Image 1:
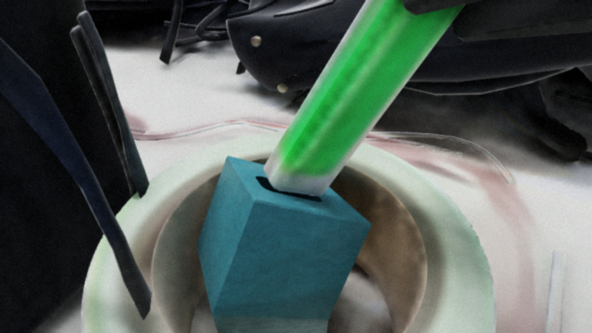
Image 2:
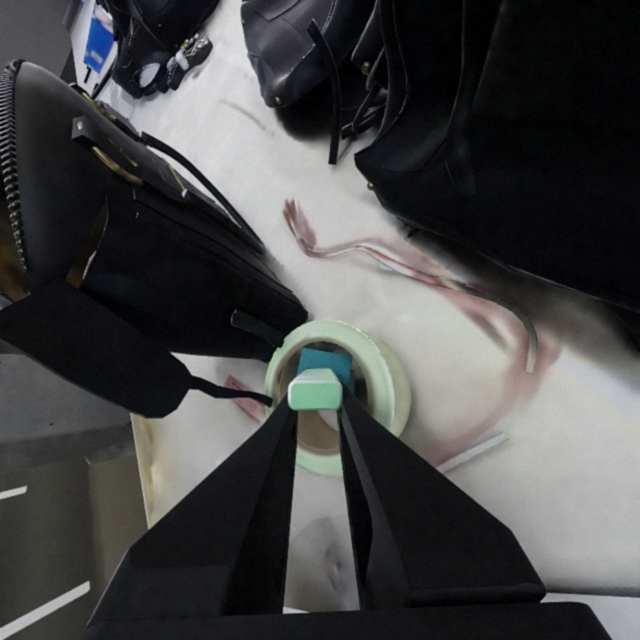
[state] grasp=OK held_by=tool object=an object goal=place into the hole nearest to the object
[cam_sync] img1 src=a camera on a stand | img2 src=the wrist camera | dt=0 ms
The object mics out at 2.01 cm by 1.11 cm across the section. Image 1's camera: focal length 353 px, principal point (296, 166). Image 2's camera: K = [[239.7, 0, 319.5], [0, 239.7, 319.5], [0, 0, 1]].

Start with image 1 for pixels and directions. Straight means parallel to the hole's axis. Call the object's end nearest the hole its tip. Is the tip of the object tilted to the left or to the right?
The tip is tilted to the left.
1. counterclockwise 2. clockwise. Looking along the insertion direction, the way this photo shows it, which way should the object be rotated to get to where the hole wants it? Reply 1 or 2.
2
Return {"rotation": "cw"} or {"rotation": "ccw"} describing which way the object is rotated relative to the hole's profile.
{"rotation": "ccw"}
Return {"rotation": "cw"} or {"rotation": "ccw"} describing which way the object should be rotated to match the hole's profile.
{"rotation": "cw"}
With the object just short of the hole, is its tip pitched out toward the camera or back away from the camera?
Back away from the camera
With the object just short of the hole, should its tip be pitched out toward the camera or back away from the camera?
Out toward the camera
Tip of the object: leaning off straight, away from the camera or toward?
Away
